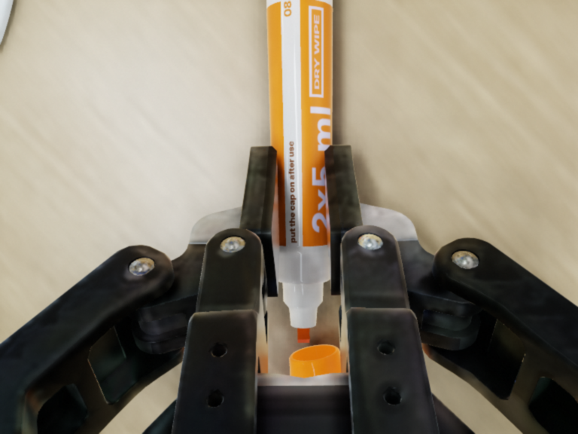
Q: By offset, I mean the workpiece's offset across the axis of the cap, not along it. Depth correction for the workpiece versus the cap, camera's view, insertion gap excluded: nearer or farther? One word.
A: farther
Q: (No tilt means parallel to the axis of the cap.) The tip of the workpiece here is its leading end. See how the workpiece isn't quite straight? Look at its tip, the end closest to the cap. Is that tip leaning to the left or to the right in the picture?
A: Left
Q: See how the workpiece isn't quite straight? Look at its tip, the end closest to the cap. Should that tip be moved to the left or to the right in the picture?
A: Right
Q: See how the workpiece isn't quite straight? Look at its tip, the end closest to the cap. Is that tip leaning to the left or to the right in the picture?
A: Left
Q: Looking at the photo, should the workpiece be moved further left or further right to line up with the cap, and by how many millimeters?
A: Further right, 3 mm
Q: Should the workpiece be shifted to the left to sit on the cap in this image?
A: No
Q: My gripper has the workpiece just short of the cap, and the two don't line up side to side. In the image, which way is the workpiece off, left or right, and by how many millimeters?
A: Left, 3 mm
